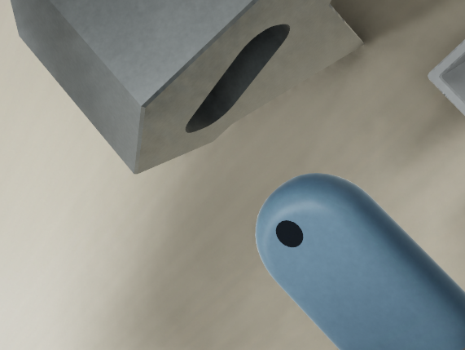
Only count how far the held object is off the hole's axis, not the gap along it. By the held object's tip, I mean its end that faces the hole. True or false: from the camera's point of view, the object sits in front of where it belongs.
True

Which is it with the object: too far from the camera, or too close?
Too close to the camera, 2.9 mm.

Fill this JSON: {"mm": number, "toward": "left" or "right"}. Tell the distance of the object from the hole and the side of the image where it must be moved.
{"mm": 10.7, "toward": "right"}

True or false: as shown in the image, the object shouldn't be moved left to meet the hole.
True

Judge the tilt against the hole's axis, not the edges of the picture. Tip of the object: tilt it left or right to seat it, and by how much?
Right by 2°

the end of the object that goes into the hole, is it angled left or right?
left

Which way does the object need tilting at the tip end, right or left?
Right

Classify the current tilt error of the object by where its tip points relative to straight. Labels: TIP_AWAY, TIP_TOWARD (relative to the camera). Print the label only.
TIP_TOWARD
